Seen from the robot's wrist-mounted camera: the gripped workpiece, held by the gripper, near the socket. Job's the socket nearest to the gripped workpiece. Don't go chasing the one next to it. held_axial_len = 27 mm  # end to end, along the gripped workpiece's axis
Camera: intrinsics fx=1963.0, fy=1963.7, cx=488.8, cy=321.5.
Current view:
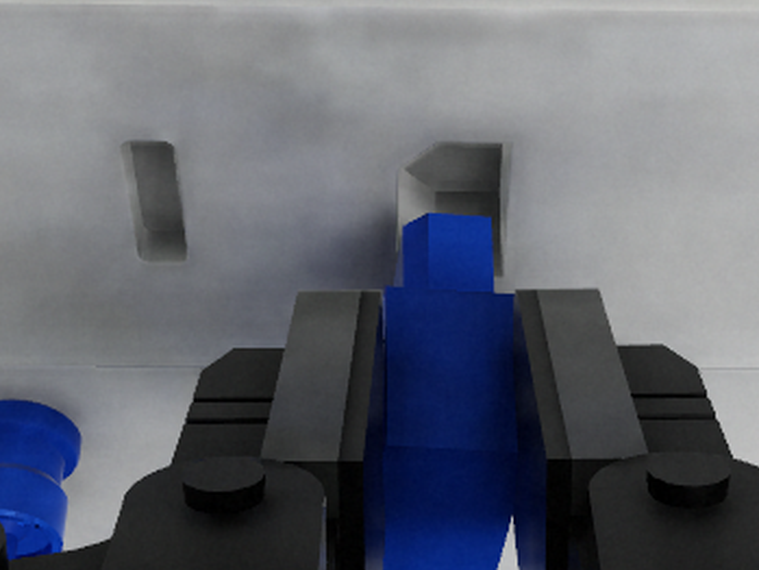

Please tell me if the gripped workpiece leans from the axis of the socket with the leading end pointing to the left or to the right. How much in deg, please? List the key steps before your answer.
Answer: Leading end at (437, 272)
20 mm back along its center line: (440, 452)
If it were straight, that would be at (438, 451)
The difference has a component of 2.6 px to the right
At about 11.62 px/mm, that's 2.6 / 11.62 = 0.2 mm
Its tail end leans asin(0.2 / 20) = 1° that way, so its leading end points to the left
Answer: 1° left
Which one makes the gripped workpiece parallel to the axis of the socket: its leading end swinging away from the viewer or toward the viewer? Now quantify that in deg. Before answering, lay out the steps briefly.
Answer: Leading end at (437, 272)
20 mm back along its center line: (440, 452)
If it were straight, that would be at (438, 451)
The difference has a component of 0.7 px away from the viewer
At about 6.57 px/mm, that's 0.7 / 6.57 = 0.1 mm
Its tail end leans asin(0.1 / 20) = 0° that way
Answer: 0°
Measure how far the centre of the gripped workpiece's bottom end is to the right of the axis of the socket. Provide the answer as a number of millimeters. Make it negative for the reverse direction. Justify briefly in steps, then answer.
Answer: Leading end at (437, 272), socket at (453, 213)
Gap along the axis ≈ 4.0 mm
Pushed straight in, it lands at (437, 239)
Its miss has a component of 16.0 px to the left
Scale that way ≈ 10.77 px/mm
Offset = 16.0 / 10.77 = 1.5 mm
Answer: -1.5
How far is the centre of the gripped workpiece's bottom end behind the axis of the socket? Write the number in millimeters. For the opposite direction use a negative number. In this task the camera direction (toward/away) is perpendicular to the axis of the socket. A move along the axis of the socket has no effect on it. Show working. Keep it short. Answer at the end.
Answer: Leading end at (437, 272), socket at (453, 213)
Gap along the axis ≈ 4.0 mm
Pushed straight in, it lands at (437, 239)
Its miss has a component of 26.2 px away from the viewer
Scale that way ≈ 7.06 px/mm
Offset = 26.2 / 7.06 = 3.7 mm
Answer: 3.7
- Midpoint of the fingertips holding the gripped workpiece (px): (449, 434)
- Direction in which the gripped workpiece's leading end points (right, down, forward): [-0.03, -0.79, 0.61]
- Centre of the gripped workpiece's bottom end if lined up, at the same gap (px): (453, 246)
